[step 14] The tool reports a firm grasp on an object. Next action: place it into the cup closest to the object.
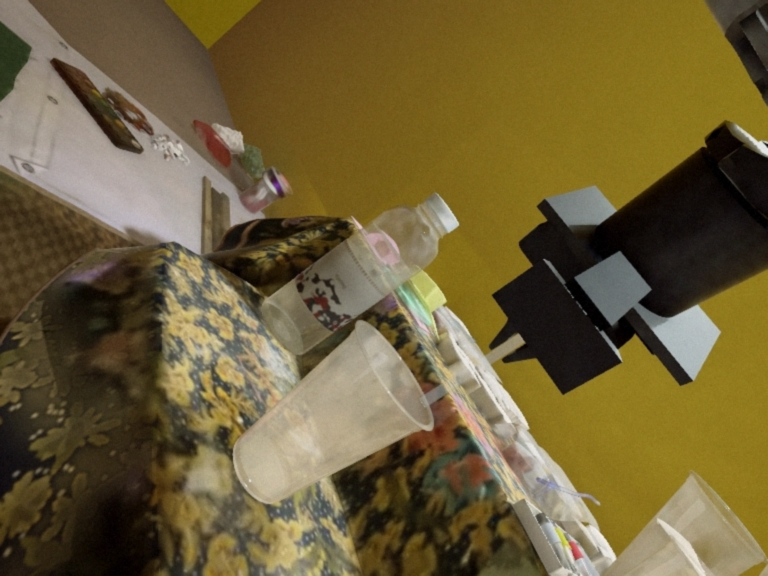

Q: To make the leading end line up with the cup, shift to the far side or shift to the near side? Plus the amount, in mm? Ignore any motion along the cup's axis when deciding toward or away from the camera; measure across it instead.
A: Unclear from this view: somewhere between 8.0 mm to the near side and 3.0 mm to the far side. I'd look again from closer, or from another side.
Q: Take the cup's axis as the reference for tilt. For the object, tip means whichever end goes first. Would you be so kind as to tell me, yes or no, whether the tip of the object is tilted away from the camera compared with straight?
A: No
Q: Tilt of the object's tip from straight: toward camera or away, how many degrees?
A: Toward, 24°
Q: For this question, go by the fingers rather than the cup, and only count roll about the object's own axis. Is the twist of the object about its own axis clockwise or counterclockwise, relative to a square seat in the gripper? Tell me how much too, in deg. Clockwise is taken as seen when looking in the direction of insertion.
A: Hard to tell from this view: probably between 18° clockwise and 23° counterclockwise. A closer look or another angle would help.
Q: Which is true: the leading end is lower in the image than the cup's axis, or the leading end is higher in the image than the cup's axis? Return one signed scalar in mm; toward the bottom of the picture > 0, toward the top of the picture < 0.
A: 24.9
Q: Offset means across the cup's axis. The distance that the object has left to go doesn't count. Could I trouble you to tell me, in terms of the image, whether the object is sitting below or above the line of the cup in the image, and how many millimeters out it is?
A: Below, 24.9 mm
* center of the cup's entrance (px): (396, 372)
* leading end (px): (421, 403)
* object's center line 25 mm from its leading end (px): (453, 382)
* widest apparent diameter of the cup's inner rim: 120 px
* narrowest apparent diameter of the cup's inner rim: 27 px
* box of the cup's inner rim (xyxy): [360, 324, 431, 424]
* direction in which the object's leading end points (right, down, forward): [-0.84, 0.47, -0.26]
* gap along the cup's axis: 2.5 mm
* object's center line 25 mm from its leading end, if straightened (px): (454, 381)
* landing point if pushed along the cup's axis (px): (418, 405)
